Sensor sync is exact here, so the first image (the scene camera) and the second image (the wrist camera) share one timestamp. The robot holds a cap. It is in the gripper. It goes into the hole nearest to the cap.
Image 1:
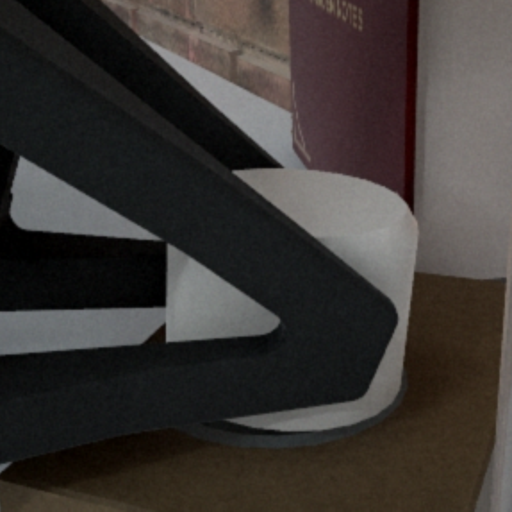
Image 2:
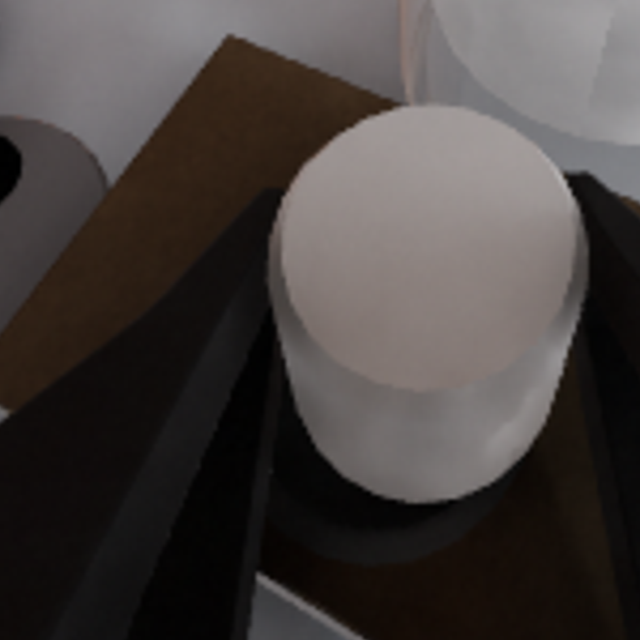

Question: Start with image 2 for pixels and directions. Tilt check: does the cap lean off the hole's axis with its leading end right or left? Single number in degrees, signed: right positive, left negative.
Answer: 0
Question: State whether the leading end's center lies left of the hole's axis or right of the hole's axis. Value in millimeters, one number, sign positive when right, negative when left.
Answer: +5.6
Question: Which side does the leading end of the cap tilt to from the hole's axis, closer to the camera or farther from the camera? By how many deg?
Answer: Closer, 4°
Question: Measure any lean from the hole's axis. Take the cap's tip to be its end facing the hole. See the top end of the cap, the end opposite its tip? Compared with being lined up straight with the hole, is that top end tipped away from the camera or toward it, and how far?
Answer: Away from the camera, 4 degrees.
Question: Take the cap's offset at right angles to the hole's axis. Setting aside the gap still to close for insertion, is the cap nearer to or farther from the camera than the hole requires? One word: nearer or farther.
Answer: farther
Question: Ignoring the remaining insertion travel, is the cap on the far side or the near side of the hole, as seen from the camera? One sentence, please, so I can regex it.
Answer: It is on the far side.
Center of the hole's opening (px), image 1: [271, 374]
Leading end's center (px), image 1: [282, 369]
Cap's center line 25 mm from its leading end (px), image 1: [289, 224]
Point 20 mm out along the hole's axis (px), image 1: [266, 265]
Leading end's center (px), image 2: [424, 340]
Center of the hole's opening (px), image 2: [383, 362]
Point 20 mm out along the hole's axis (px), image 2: [379, 309]
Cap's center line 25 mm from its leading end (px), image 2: [426, 250]
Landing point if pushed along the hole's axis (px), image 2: [424, 350]
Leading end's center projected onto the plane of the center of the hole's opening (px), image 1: [283, 391]
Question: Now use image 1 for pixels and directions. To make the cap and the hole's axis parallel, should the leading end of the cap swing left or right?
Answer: Right
